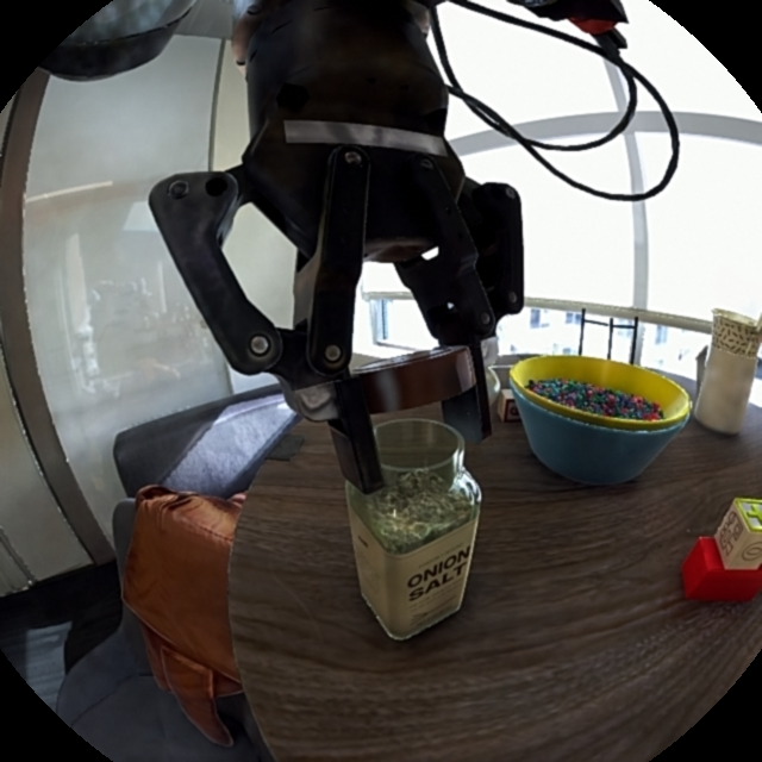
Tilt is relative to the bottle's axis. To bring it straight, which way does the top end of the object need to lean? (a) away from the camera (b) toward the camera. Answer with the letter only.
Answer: b
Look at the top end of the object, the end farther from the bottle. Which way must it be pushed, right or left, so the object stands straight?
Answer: Right
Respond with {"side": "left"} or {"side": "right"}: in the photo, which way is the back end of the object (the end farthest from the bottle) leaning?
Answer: {"side": "left"}
